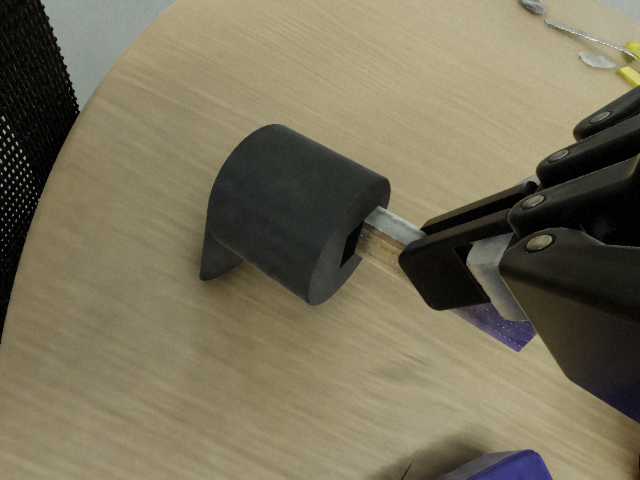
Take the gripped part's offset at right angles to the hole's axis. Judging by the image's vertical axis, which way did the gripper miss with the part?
Up

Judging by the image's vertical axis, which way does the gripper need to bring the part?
Down

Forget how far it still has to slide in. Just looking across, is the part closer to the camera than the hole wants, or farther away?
closer

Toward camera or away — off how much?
5.0 mm toward the camera.
